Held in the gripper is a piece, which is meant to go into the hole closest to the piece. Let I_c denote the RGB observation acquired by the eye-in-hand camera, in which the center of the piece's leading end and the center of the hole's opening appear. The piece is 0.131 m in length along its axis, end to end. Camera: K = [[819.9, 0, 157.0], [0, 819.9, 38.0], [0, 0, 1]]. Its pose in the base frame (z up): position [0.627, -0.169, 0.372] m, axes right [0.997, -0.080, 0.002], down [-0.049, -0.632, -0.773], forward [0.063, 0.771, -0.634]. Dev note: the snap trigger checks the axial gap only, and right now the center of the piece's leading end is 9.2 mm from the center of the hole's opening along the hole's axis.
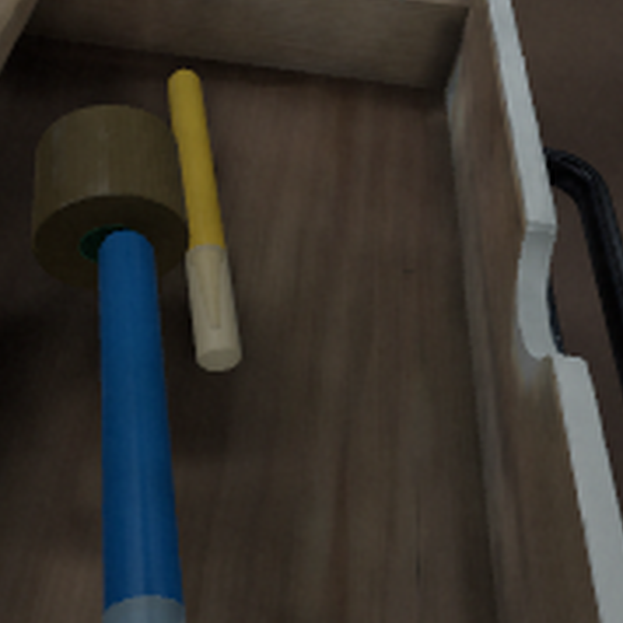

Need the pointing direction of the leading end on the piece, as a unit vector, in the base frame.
[0.01, 0.99, -0.14]
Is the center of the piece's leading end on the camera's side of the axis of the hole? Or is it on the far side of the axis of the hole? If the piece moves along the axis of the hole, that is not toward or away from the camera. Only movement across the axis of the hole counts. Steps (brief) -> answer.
Leading end at (125, 245), hole at (111, 245)
Gap along the axis ≈ 9.2 mm
Pushed straight in, it lands at (123, 218)
Its miss has a component of 26.3 px towards the camera
Scale that way ≈ 2.16 px/mm
Offset = 26.3 / 2.16 = 12.2 mm
Answer: camera's side
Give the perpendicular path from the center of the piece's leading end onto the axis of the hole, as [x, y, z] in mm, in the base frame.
[-3.8, 0.0, -12.2]
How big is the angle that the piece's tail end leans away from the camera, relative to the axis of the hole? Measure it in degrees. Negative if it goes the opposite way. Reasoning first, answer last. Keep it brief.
Leading end at (125, 245)
50 mm back along its center line: (132, 409)
If it were straight, that would be at (136, 425)
The difference has a component of 14.4 px towards the camera
At about 2.12 px/mm, that's 14.4 / 2.12 = 6.8 mm
Its tail end leans asin(6.8 / 50) = 8° that way, so its leading end points away from the camera
Answer: -8
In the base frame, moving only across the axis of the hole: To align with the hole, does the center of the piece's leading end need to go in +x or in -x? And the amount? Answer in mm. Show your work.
Move right ≈ -3.9 mm, along [1.00, 0.00, 0.00]
Move away from the camera ≈ 12.2 mm, along [0.00, 0.00, -1.00]
x: -3.9 × 1.0 + 12.2 × 0.0 = -3.9 mm
Answer: -x, 3.9 mm
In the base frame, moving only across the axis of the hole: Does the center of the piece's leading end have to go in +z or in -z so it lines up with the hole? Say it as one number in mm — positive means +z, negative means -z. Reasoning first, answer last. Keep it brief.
Move right ≈ -3.9 mm, along [1.00, 0.00, 0.00]
Move away from the camera ≈ 12.2 mm, along [0.00, 0.00, -1.00]
z: -3.9 × 0.0 + 12.2 × -1.0 = -12.2 mm
Answer: -12.2
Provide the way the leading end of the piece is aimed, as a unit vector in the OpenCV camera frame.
[-0.07, -0.52, 0.85]
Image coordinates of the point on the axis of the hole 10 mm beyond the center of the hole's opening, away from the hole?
(113, 274)
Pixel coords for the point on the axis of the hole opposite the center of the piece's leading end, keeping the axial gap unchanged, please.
(112, 272)
